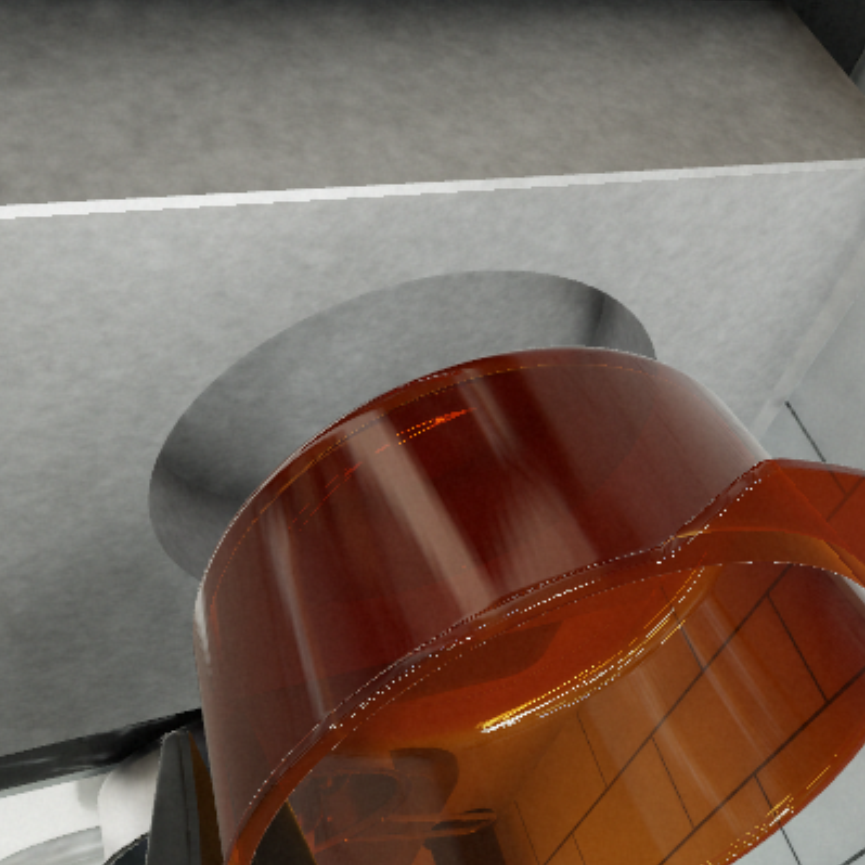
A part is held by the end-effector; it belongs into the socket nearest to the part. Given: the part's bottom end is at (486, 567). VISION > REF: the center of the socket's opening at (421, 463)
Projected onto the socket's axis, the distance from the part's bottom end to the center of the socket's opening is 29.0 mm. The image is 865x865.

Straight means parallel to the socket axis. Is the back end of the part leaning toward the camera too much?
Yes
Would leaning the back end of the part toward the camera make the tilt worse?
Yes
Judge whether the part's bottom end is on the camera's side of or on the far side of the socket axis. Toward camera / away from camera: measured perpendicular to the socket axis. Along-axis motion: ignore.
Camera's side
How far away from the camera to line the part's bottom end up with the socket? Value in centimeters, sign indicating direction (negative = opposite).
1.33
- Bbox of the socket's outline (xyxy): [148, 272, 657, 603]
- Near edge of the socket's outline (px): (352, 298)
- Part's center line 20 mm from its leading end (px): (538, 679)
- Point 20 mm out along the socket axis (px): (460, 563)
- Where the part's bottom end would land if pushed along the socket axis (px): (423, 411)
